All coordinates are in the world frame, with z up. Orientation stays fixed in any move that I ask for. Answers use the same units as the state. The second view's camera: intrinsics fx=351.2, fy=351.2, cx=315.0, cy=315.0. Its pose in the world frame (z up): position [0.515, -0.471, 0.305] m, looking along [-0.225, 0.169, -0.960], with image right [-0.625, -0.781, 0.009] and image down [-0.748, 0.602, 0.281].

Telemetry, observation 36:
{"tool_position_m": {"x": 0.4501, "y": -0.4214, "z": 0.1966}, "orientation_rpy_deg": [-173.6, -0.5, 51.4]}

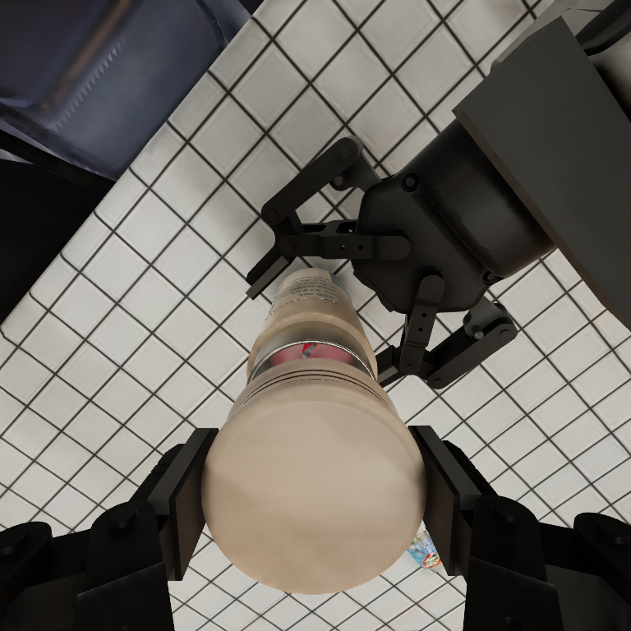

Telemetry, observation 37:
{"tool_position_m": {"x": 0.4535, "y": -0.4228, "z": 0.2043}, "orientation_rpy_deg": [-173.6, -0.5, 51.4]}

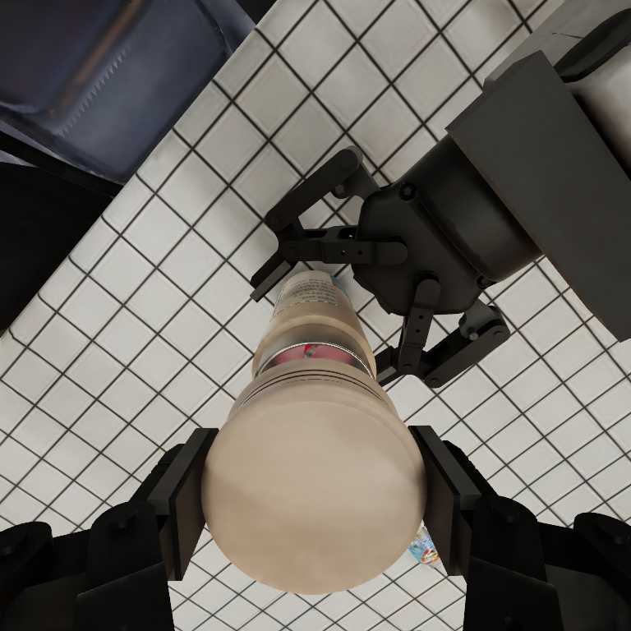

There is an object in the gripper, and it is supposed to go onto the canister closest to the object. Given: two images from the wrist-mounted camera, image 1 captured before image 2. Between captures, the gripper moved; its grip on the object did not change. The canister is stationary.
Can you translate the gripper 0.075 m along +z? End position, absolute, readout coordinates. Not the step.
{"x": 0.4535, "y": -0.4228, "z": 0.2793}
